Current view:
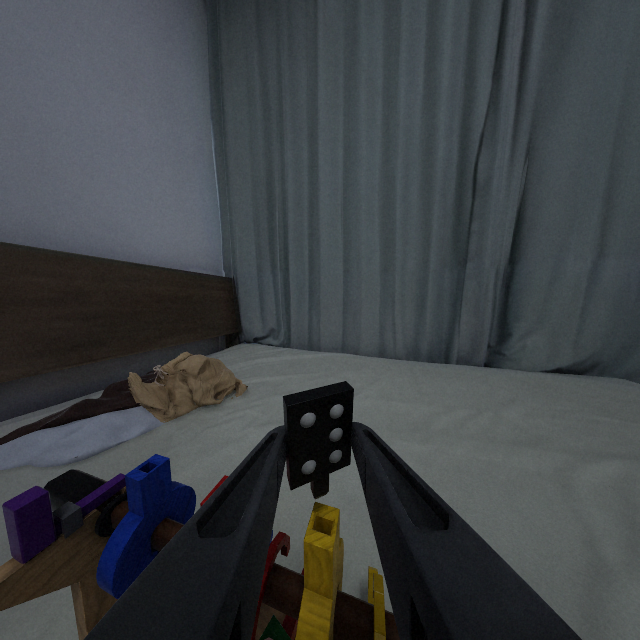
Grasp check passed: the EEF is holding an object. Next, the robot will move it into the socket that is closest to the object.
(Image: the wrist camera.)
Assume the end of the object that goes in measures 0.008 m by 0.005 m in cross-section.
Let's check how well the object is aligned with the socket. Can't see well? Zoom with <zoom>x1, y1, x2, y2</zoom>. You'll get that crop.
<zoom>220, 400, 380, 560</zoom>
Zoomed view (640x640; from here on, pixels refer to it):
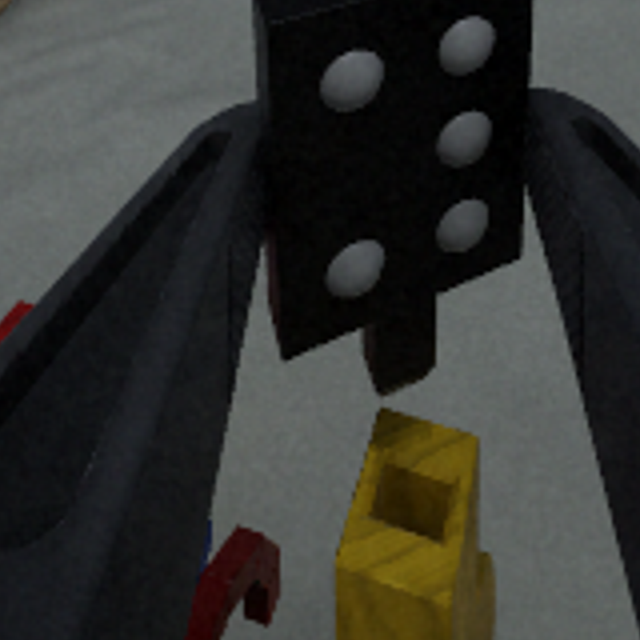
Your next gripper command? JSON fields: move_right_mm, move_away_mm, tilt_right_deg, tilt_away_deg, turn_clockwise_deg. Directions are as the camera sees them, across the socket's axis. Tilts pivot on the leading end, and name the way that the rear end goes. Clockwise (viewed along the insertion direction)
{"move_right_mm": 1.5, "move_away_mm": -0.4, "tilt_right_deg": 0, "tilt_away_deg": 8, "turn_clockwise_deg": 38}
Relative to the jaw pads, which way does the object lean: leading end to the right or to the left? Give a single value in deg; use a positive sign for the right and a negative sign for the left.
0
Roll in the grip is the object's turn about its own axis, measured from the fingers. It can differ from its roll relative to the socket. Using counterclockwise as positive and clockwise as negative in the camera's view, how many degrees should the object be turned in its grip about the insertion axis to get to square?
-21°
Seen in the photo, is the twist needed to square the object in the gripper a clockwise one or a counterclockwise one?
It's a clockwise twist.
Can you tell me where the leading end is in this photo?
[399, 376]
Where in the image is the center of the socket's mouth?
[411, 493]
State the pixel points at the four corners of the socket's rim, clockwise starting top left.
[381, 450], [456, 474], [444, 541], [364, 513]
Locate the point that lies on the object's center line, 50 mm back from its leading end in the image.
[398, 25]
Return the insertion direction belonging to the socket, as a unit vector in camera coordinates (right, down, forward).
[0.00, 1.00, 0.10]
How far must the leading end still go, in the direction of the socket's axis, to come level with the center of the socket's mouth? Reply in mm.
16 mm
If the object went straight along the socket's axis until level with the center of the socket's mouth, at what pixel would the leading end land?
[399, 489]
